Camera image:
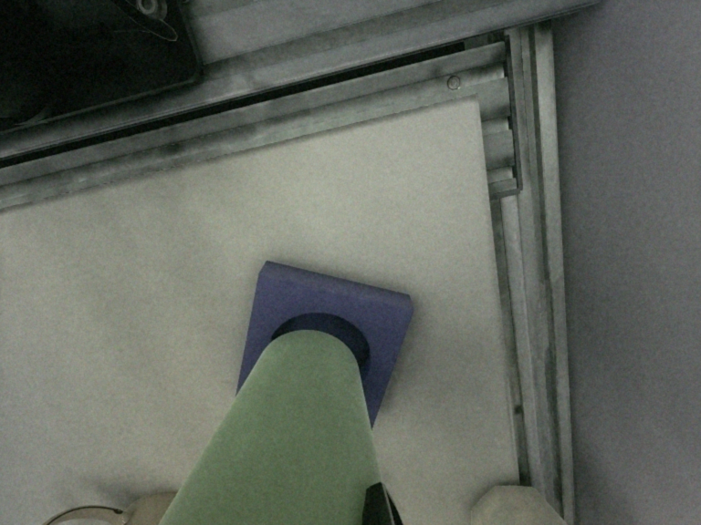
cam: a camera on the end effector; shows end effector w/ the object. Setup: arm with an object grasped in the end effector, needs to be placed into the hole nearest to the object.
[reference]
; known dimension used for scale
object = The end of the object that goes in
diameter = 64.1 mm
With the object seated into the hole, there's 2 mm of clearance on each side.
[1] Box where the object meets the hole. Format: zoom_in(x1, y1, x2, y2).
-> zoom_in(100, 165, 460, 525)
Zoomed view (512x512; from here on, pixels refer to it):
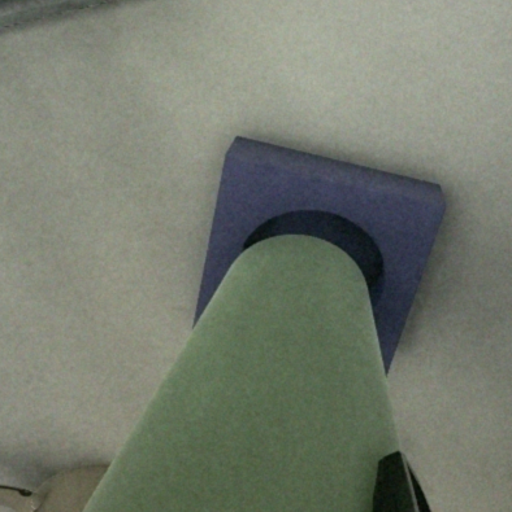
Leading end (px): (296, 294)
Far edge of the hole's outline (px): (300, 335)
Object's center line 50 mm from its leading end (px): (281, 383)
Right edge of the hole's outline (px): (384, 286)
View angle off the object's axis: 37°
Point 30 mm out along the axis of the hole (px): (304, 318)
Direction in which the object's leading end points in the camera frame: [0.01, -0.35, 0.94]
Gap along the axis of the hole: 17.8 mm
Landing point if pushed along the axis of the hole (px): (300, 270)
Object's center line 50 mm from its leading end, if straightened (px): (280, 383)

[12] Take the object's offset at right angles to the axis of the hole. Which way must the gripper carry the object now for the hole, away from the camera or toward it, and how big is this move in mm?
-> Away from the camera, 1.9 mm.

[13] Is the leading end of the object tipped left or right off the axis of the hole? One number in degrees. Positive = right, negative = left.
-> 0
